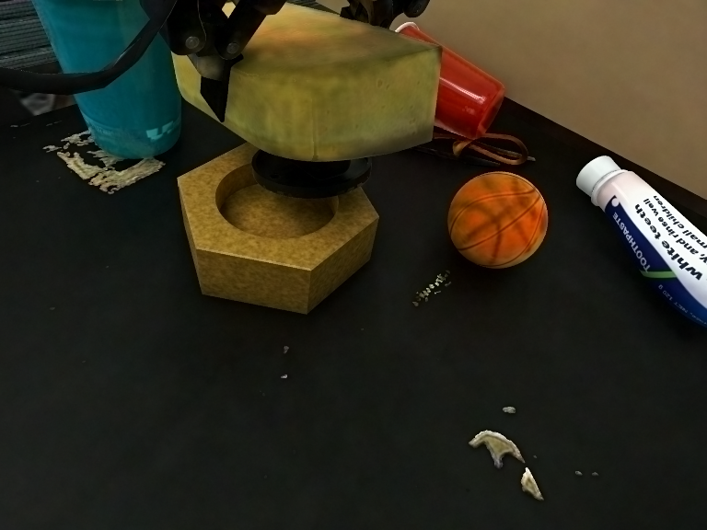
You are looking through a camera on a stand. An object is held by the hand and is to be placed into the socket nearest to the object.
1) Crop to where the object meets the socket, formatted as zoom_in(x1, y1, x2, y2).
zoom_in(150, 0, 520, 370)
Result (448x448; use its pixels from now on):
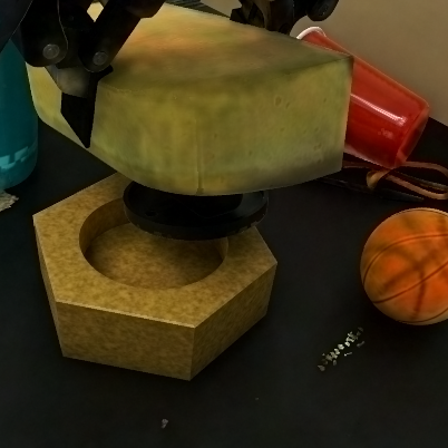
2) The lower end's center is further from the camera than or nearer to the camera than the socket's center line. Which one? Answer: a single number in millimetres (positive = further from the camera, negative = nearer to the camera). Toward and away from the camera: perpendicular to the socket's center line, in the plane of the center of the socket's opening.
10.5
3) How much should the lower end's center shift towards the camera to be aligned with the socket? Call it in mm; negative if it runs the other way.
10.5
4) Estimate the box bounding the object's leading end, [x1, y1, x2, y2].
[124, 176, 267, 241]
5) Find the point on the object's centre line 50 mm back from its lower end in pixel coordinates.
(192, 101)
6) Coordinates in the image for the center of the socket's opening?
(154, 237)
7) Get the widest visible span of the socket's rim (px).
149 px
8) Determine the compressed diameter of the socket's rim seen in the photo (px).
94 px
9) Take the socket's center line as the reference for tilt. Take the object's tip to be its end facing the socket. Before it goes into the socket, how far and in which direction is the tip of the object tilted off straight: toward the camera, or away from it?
10.3° toward the camera
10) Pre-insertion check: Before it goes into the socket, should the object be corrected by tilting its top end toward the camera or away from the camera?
Its top end should be tilted 10.3° toward the camera.
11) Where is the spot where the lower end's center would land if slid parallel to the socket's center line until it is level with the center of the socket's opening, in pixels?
(194, 227)
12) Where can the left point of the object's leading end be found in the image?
(124, 207)
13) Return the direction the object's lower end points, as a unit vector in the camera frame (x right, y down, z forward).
[-0.01, 0.80, 0.60]
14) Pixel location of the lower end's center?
(196, 206)
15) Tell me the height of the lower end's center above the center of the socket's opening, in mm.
13.1 mm
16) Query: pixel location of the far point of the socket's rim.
(158, 194)
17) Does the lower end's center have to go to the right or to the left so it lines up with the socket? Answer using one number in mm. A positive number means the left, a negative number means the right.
19.2
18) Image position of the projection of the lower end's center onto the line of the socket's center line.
(155, 216)
